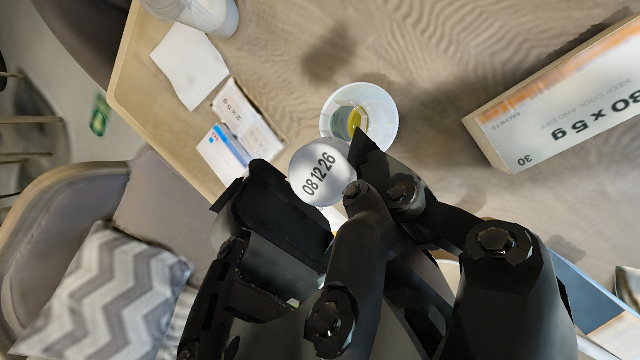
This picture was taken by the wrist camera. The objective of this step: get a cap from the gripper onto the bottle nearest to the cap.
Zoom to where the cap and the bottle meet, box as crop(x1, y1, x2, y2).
crop(230, 90, 400, 260)
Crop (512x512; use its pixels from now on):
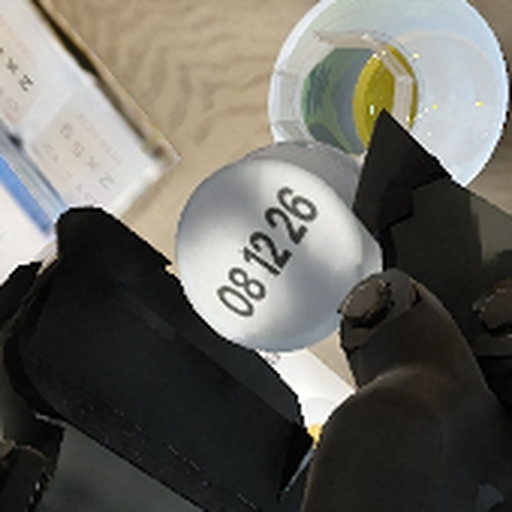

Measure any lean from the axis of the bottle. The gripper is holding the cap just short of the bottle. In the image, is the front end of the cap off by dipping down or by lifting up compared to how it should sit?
up

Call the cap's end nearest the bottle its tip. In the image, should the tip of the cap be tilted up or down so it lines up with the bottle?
down

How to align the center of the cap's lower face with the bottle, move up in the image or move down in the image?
up

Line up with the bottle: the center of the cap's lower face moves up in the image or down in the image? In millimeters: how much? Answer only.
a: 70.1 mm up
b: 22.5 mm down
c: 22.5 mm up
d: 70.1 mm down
c

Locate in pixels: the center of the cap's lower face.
(302, 230)

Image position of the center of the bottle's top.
(335, 100)

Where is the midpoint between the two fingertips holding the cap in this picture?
(301, 226)

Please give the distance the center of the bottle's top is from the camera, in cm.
13.1 cm

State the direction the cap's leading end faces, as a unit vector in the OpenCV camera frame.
[0.33, -0.27, 0.90]

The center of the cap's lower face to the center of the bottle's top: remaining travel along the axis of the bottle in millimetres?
Can't tell exactly when looking along the axis: probably 12 to 26 mm. A look from the side would help.

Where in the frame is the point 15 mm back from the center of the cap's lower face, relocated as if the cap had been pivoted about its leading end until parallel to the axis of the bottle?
(276, 246)

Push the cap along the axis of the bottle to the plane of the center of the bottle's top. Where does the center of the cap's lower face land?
(322, 217)
